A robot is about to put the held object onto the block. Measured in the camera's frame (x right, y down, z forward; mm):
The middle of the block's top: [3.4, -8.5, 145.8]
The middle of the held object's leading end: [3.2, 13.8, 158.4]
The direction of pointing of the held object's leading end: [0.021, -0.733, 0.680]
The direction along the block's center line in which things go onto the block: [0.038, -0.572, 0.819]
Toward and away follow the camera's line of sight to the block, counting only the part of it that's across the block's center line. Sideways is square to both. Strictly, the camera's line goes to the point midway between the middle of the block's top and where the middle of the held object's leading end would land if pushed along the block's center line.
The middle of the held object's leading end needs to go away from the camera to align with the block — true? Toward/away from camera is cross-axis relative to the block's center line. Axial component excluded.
No
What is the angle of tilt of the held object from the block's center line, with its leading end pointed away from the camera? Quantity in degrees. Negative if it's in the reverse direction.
-12
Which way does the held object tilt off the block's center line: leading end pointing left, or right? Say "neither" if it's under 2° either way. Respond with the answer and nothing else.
neither
